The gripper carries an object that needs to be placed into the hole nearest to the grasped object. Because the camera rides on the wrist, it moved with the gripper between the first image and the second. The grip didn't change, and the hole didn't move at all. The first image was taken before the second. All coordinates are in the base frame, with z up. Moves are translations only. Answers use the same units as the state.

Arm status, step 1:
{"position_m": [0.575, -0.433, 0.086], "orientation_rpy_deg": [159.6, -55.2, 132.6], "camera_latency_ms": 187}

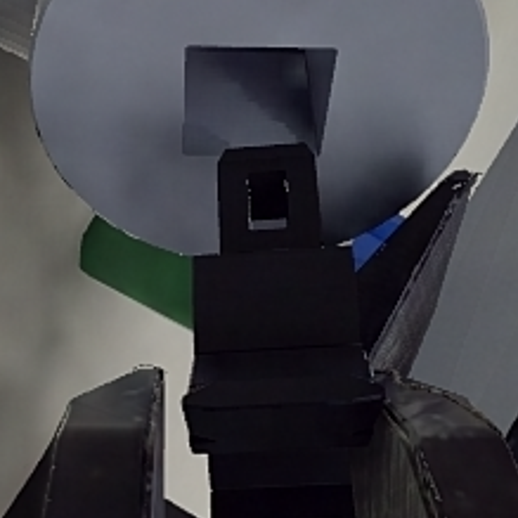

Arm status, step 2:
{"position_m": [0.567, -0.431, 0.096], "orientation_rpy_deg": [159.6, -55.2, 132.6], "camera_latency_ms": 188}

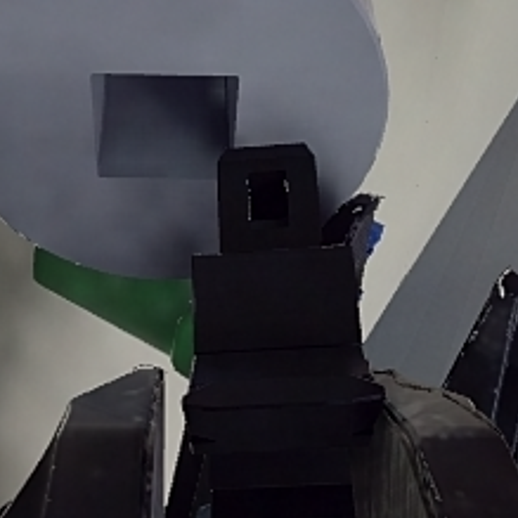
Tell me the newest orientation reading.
[159.6, -55.2, 132.6]
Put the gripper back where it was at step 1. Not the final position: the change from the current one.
[0.008, -0.002, -0.010]
